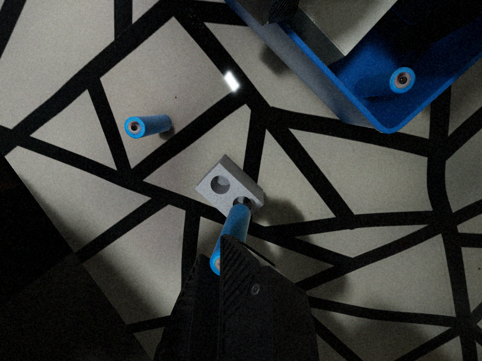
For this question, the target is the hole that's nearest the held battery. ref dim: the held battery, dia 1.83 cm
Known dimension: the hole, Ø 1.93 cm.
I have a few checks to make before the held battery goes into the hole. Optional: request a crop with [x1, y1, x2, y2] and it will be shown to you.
[210, 140, 310, 240]
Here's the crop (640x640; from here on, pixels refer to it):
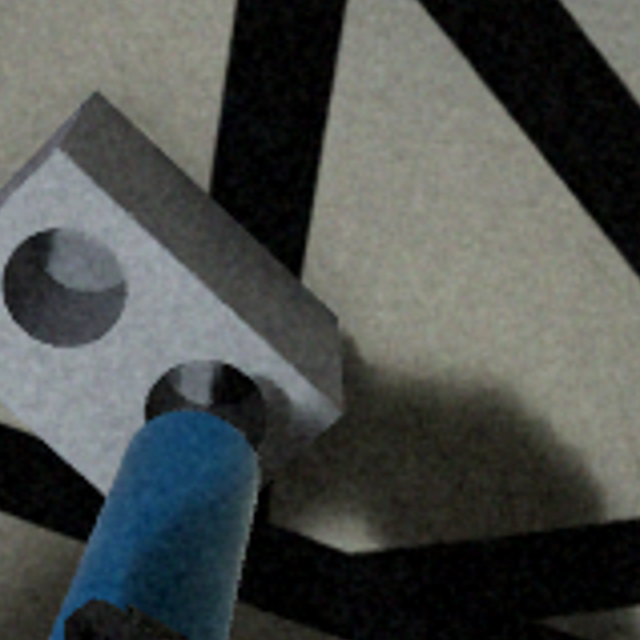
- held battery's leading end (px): (191, 470)
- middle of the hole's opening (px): (205, 417)
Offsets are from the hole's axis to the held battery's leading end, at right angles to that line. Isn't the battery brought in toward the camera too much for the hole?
Yes
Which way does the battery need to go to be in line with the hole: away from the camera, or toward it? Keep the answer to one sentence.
It needs to go away from the camera.
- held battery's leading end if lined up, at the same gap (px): (190, 520)
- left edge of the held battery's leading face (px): (123, 458)
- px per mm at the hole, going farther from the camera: 5.9
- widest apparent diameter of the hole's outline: 124 px
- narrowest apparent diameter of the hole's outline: 113 px
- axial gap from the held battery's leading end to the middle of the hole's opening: 35.2 mm
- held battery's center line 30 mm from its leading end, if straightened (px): (173, 582)
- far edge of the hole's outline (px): (196, 472)
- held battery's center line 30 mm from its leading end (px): (155, 590)
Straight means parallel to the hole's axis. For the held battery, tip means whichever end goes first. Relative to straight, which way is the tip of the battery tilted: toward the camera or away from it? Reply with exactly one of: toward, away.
toward
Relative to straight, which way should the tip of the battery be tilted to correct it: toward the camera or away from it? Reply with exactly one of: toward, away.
away
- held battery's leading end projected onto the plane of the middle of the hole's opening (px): (206, 374)
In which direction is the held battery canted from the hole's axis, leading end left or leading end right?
right
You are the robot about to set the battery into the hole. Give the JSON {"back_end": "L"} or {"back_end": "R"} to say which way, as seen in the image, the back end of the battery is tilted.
{"back_end": "L"}
